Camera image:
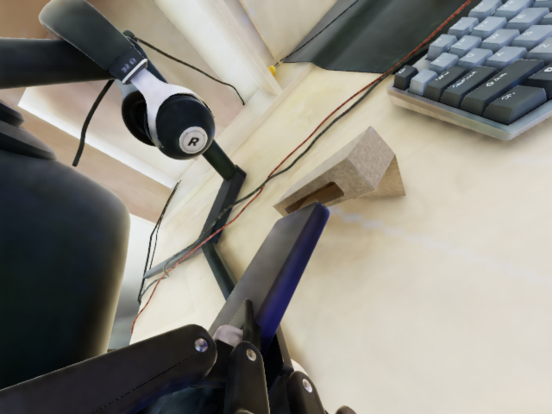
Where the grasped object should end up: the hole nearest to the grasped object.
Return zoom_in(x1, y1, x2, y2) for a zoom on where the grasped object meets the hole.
zoom_in(200, 120, 410, 330)
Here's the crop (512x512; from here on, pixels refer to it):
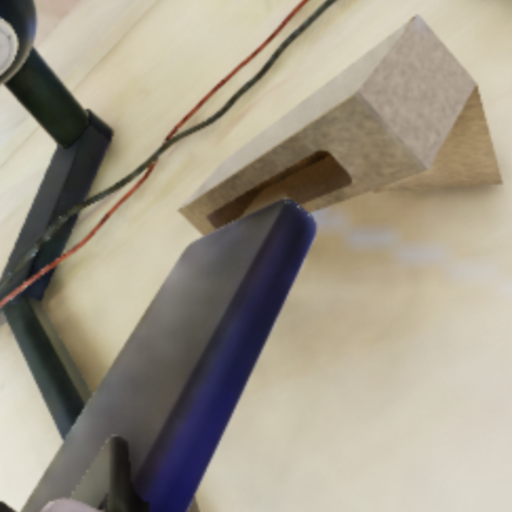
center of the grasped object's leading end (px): x=241, y=229
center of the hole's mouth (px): x=261, y=202
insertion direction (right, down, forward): [0.60, -0.67, 0.44]
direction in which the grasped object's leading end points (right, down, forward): [0.50, -0.77, 0.40]
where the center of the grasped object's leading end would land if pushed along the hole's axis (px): x=264, y=201
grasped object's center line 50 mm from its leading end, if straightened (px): x=155, y=337
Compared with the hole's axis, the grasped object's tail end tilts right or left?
right
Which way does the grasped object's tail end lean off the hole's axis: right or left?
right
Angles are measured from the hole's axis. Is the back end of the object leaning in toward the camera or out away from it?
away
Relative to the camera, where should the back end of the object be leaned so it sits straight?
Toward the camera
